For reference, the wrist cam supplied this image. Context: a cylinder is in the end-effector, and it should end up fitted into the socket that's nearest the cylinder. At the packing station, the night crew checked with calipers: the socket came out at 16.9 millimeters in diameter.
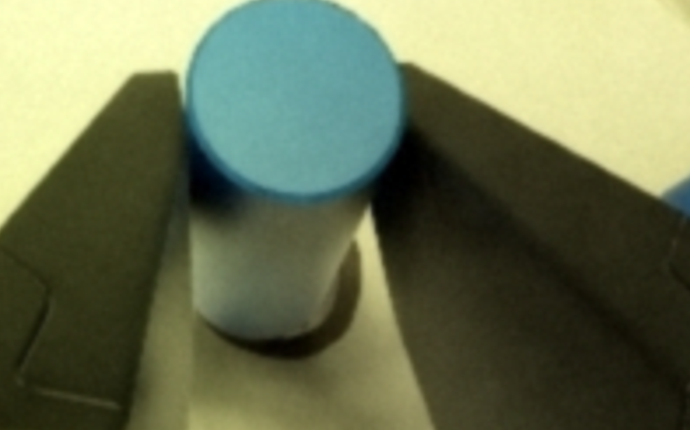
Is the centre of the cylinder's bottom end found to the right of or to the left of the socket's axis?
left
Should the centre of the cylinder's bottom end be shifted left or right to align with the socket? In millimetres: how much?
3.4 mm right
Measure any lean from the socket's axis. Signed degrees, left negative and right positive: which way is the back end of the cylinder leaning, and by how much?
-18.3°
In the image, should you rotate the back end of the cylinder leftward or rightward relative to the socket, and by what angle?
Rightward, 18.3°
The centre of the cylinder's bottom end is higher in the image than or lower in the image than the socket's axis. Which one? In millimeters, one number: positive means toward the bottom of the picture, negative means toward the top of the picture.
2.0
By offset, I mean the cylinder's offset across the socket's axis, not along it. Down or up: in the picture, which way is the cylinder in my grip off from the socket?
down
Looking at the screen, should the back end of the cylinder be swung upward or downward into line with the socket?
upward
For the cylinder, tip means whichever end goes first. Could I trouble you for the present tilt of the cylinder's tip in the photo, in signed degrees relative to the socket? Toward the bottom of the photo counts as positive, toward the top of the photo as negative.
-5.8°
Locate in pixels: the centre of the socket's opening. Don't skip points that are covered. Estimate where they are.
(270, 256)
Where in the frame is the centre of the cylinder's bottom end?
(254, 260)
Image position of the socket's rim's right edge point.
(342, 264)
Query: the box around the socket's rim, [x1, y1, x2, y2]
[197, 181, 342, 336]
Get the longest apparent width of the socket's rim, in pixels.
165
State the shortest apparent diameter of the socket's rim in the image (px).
135
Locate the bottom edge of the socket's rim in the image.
(276, 337)
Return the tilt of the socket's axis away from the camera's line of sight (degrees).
30.3
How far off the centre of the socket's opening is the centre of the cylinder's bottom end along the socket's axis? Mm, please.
3.6 mm
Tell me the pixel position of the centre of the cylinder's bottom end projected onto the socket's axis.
(283, 245)
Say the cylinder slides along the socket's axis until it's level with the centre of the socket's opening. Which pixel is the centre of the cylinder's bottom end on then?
(242, 271)
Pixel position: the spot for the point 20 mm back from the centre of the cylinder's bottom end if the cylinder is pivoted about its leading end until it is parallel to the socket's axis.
(333, 188)
